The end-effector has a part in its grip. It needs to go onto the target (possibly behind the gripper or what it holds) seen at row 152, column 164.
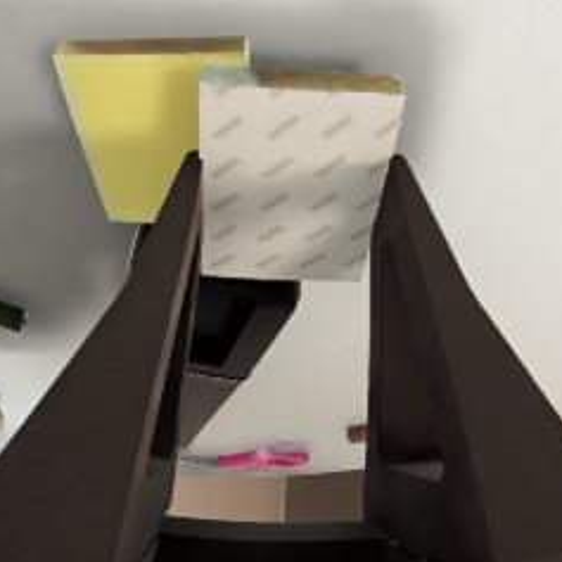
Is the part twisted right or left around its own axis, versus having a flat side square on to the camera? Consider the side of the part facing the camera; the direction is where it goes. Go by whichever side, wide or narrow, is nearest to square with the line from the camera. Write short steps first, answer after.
Across its leading end, its midline runs from (203, 170) to (376, 178)
Square to the camera, that would run from (204, 177) to (377, 171)
So it's rolled about 6° right
So: right
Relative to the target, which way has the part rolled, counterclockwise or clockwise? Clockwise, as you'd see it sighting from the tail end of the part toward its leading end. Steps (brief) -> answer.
Across its leading end, its midline runs from (203, 170) to (376, 178)
Matched to the target, that would run from (204, 177) to (377, 171)
So it's rolled about 6° clockwise
So: clockwise
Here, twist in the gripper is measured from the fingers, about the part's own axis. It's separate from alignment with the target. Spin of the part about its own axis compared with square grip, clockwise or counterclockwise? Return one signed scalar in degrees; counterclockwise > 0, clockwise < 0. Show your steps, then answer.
Across its leading end, its midline runs from (203, 170) to (376, 178)
Square in the fingers, that would run from (203, 169) to (376, 179)
So it's rolled about 1° counterclockwise
So: 1
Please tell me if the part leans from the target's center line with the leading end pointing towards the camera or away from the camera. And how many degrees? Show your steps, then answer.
Leading end at (291, 175)
10 mm back along its center line: (292, 208)
If it were straight, that would be at (290, 212)
The difference has a component of 4.6 px towards the camera
At about 3.31 px/mm, that's 4.6 / 3.31 = 1.4 mm
Its tail end leans asin(1.4 / 10) = 8° that way, so its leading end points away from the camera
So: away, 8°
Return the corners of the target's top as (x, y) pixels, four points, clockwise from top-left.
(52, 59), (244, 56), (260, 224), (108, 220)
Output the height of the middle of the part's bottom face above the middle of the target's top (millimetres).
3.7 mm
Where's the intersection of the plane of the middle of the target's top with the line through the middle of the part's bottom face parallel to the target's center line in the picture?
(291, 162)
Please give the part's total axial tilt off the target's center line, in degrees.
8°
